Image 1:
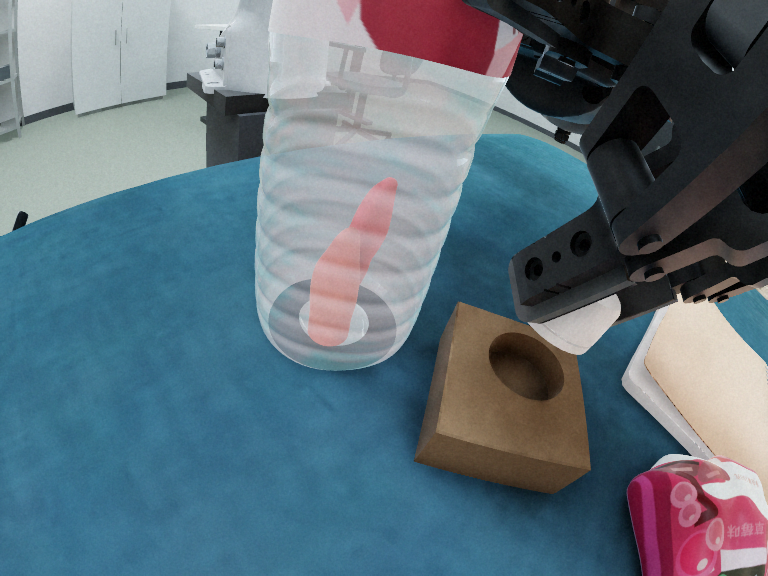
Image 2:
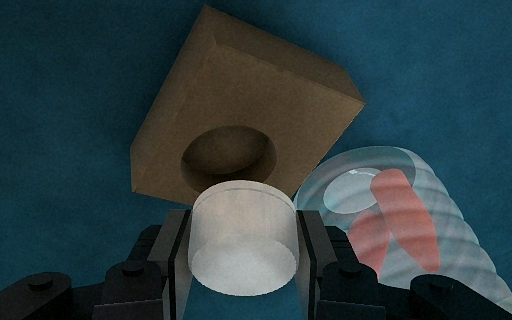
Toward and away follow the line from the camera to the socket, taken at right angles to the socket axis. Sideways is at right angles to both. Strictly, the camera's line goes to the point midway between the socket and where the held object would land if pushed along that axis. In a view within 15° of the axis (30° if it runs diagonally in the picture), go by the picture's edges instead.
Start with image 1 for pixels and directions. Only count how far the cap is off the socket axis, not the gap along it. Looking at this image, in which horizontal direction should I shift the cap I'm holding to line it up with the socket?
To the right.
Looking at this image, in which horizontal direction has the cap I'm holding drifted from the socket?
To the left.
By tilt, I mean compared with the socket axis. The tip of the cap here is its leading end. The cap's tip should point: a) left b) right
b
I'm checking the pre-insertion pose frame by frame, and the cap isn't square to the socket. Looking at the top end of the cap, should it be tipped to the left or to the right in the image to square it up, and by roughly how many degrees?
To the left, about 6°
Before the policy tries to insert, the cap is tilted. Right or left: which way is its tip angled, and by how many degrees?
Left, 6 degrees
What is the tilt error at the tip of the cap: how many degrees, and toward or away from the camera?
9° toward the camera
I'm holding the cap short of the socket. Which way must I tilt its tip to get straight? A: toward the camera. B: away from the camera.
B
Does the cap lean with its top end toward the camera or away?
away
